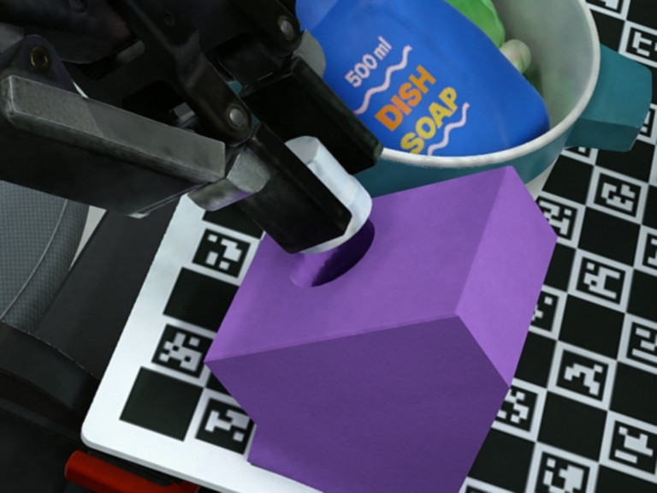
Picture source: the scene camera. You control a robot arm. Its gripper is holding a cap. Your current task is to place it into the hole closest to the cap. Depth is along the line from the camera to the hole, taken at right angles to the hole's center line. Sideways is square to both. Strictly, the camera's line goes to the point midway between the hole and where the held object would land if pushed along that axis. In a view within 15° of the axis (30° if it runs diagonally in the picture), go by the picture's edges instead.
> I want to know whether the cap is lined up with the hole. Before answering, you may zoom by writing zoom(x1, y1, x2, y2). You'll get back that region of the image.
zoom(260, 180, 450, 370)
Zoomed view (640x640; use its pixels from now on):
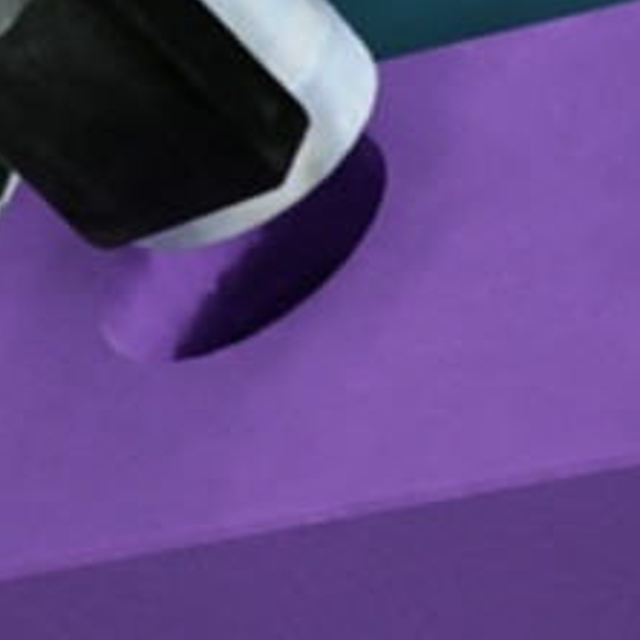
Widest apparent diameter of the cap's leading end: 310 px
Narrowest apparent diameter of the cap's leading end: 161 px
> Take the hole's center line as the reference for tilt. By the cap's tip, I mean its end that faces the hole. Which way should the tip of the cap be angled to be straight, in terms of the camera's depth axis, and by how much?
Toward the camera, 2°
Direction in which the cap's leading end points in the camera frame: [0.48, 0.69, 0.53]
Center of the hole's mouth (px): [241, 240]
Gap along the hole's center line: 8 mm
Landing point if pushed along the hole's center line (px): [294, 212]
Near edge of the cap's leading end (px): [294, 211]
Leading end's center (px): [244, 144]
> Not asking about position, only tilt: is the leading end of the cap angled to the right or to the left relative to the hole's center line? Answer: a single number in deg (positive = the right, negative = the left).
-1
